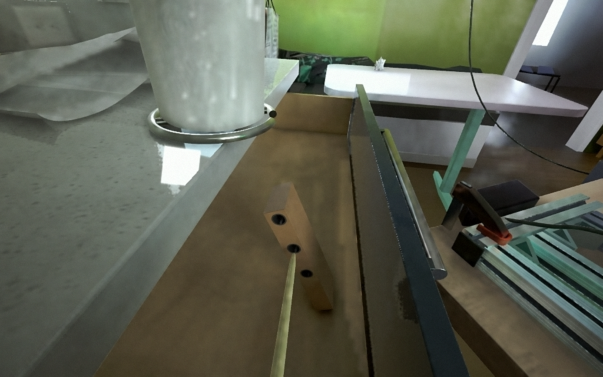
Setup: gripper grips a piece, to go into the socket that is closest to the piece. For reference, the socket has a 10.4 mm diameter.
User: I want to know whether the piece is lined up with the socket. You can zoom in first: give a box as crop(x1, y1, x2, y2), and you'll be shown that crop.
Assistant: crop(230, 220, 330, 320)
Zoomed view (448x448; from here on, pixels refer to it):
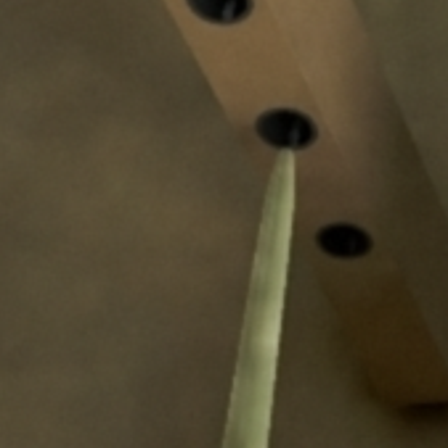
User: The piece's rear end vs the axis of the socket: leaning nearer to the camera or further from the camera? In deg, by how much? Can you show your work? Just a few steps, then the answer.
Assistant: If it were straight, the piece would be seen about 49° from end-on
It's seen about 31° from end-on
Its rear end leans 49 - 31 = 18° nearer to the camera, so its leading end points further from the camera
So: nearer, 18°
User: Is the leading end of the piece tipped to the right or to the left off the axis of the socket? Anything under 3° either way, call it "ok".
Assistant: ok
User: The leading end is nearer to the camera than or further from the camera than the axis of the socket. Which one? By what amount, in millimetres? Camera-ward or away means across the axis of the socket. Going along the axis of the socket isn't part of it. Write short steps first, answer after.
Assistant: Leading end at [286, 152], socket at [286, 129]
Gap along the axis ≈ 8.0 mm
Pushed straight in, it lands at [291, 121]
Its miss has a component of 8.5 px nearer to the camera
Scale that way ≈ 3.36 px/mm
Offset = 8.5 / 3.36 = 2.5 mm
So: nearer, 2.5 mm
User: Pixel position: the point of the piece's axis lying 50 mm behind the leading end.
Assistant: [262, 320]
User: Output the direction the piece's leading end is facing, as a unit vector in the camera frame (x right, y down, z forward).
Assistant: [0.05, -0.29, 0.96]
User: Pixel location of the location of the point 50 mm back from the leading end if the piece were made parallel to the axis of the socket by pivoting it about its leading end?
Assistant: [245, 386]
